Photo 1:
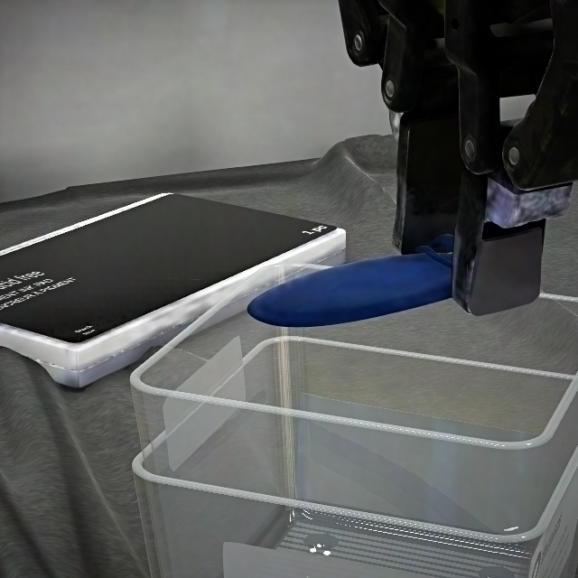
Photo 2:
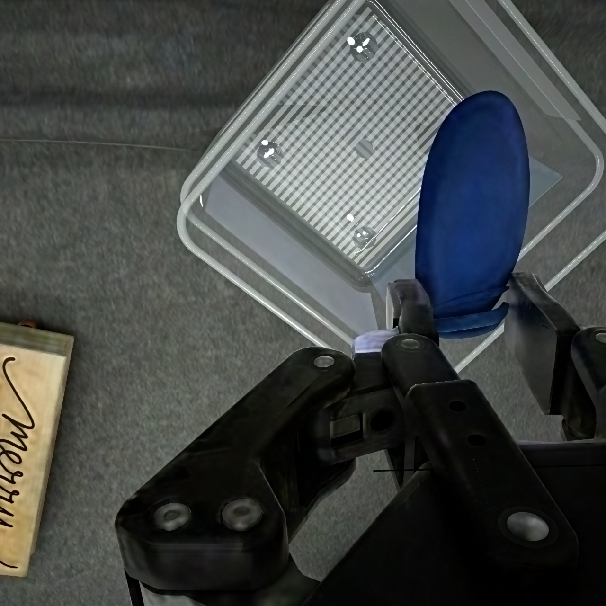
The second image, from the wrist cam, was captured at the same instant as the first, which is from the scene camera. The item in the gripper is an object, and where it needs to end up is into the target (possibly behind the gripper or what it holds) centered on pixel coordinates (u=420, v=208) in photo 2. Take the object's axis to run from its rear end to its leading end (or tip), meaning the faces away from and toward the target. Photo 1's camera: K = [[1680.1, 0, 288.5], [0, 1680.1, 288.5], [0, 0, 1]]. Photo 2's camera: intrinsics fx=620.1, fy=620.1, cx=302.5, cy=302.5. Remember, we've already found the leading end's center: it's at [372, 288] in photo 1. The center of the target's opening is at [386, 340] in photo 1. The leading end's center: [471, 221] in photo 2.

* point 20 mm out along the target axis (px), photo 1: [388, 264]
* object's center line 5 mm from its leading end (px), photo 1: [372, 271]
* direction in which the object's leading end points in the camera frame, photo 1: [0.05, 0.87, 0.48]
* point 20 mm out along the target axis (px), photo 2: [444, 233]
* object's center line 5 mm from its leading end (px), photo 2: [476, 226]
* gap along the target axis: 10.1 mm
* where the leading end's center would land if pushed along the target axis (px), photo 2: [458, 210]
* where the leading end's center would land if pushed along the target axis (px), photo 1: [371, 326]
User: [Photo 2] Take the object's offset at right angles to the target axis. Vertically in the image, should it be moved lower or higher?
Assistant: Higher
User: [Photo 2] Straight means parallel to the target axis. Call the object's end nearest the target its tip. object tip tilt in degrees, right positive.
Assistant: 8
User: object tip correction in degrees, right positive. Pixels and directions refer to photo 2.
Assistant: -8
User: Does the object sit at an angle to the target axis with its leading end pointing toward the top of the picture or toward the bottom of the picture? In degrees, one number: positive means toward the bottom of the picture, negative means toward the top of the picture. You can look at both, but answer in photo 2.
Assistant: 7
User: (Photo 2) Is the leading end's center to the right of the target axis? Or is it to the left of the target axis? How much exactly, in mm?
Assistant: right, 10.7 mm
